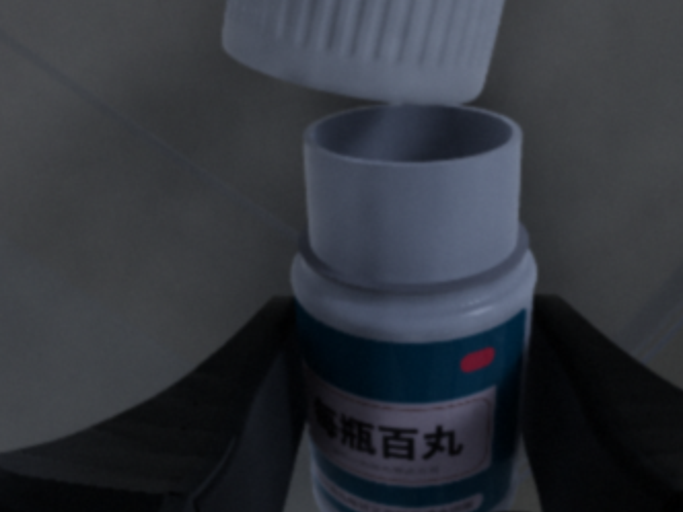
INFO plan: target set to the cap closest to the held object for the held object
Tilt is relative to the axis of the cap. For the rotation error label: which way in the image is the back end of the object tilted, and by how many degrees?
Right, 13°

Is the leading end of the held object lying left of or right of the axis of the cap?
right

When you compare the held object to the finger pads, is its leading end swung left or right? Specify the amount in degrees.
1° left

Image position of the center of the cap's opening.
[352, 63]

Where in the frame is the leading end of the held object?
[412, 129]

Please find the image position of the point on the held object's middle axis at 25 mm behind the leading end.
[413, 285]

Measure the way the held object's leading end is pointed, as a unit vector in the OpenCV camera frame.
[-0.02, -0.95, -0.33]

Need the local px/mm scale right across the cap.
7.3

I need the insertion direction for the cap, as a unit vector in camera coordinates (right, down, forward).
[0.20, -0.92, -0.33]

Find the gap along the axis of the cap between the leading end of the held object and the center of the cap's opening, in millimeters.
8

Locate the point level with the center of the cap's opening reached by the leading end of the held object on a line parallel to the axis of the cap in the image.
[424, 75]

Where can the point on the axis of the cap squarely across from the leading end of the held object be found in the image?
[341, 118]
